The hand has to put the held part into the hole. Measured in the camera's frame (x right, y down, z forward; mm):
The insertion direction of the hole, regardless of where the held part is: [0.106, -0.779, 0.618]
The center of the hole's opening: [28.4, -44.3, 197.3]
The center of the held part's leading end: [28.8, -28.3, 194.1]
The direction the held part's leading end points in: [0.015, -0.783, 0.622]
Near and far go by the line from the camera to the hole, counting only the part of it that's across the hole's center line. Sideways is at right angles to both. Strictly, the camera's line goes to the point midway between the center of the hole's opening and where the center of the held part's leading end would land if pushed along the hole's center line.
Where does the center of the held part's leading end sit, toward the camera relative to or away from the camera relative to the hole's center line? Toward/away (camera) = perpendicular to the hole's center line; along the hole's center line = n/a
away
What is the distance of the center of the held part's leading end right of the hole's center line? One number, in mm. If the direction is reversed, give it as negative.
1.2
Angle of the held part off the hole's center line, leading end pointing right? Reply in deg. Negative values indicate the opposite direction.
-5
